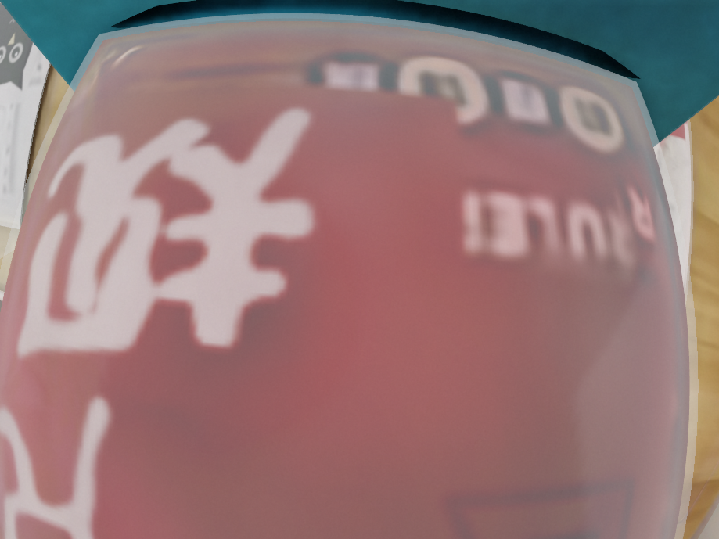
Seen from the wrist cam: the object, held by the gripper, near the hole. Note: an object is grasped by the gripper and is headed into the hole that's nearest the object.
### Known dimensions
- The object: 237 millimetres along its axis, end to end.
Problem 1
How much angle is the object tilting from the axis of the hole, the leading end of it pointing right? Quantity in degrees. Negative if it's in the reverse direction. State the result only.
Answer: -0.6
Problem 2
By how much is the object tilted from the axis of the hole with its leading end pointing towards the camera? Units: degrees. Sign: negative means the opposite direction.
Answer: -3.1
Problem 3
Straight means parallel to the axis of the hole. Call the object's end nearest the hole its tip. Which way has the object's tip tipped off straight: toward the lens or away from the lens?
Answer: Away from the lens, by 3.1°.
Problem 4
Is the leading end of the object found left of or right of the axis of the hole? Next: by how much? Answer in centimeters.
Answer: Left, 0.16 cm
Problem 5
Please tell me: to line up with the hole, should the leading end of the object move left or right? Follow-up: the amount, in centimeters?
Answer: Right, 0.16 cm
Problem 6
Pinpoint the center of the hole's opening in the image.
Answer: x=386, y=11
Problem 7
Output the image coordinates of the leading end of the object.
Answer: x=374, y=15
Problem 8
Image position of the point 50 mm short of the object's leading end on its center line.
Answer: x=351, y=427
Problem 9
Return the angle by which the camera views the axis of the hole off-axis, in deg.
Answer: 38.0 degrees
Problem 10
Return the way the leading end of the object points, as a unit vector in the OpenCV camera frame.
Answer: [0.07, -0.97, 0.22]
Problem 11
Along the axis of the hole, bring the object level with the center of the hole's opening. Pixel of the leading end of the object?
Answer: x=375, y=8
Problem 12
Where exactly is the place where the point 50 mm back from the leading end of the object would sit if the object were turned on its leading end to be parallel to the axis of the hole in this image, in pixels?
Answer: x=346, y=423
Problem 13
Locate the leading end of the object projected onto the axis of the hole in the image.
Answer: x=386, y=18
